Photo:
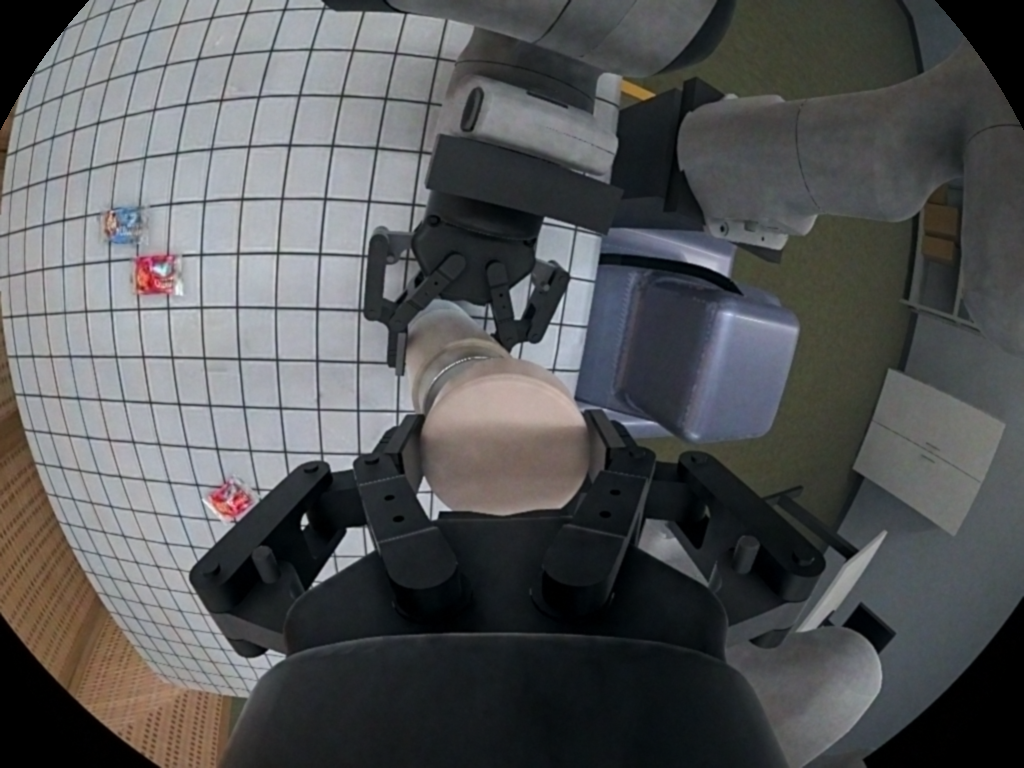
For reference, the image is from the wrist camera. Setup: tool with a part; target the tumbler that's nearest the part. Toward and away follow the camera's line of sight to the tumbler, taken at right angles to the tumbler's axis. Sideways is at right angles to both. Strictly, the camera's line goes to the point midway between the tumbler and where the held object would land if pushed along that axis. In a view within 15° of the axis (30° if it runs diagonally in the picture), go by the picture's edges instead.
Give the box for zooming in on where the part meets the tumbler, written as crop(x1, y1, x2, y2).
crop(370, 270, 640, 540)
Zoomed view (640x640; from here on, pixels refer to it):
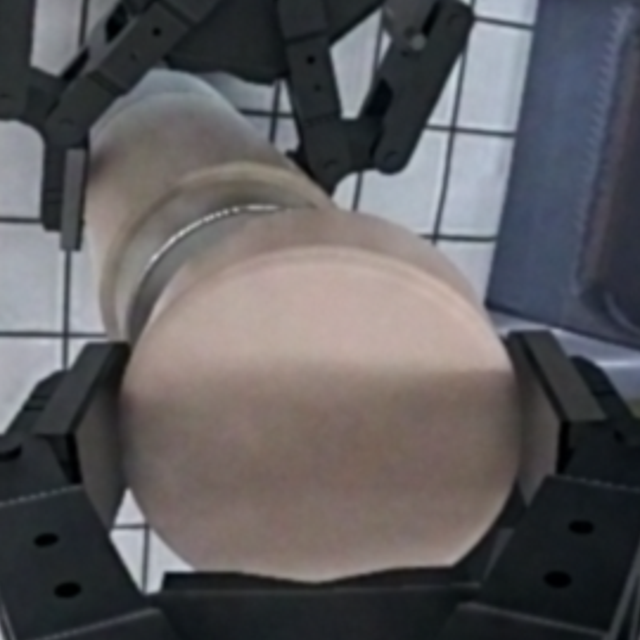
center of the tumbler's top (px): (254, 329)
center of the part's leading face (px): (319, 381)
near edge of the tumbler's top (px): (190, 221)
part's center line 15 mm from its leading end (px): (319, 419)
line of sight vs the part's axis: 24.2°
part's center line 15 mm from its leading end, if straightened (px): (345, 423)
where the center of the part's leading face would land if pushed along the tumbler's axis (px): (268, 300)
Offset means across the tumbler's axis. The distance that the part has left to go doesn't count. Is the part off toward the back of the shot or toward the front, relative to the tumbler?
Toward the front
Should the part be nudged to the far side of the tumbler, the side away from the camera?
Yes
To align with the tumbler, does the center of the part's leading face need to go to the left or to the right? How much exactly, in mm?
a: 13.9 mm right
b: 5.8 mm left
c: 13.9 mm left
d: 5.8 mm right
b
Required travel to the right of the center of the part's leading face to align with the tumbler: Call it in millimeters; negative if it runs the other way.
-5.8
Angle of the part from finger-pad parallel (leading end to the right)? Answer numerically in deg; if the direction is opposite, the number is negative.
-0.5
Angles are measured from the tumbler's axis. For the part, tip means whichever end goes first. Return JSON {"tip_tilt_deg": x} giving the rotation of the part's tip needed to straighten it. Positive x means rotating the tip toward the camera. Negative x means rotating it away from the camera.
{"tip_tilt_deg": 10.8}
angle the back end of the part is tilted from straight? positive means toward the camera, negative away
+10.8°
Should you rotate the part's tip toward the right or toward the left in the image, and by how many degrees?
Toward the left, 12.8°
